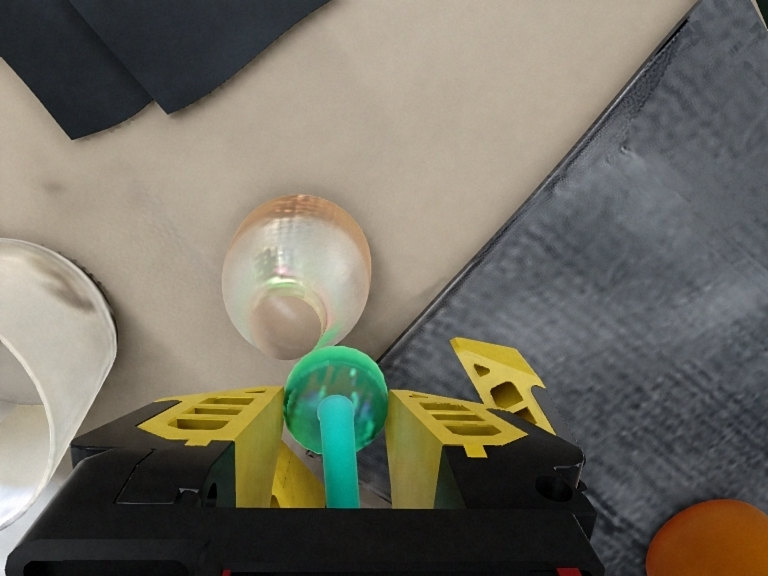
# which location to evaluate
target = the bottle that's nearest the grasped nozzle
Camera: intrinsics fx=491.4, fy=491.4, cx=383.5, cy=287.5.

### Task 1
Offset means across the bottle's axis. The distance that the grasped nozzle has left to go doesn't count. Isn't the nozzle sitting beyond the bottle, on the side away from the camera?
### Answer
Yes
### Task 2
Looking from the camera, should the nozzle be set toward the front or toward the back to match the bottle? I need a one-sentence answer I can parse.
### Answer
It should be set toward the front.
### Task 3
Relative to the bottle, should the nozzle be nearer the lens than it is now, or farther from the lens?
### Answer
Nearer
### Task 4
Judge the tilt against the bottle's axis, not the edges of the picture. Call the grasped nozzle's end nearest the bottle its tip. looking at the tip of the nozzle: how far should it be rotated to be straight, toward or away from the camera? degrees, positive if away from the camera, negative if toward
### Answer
-5.2°
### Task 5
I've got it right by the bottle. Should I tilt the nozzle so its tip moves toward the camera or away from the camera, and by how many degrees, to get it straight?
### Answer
Tip toward the camera, 5.2°
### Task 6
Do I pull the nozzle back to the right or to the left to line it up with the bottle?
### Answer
left
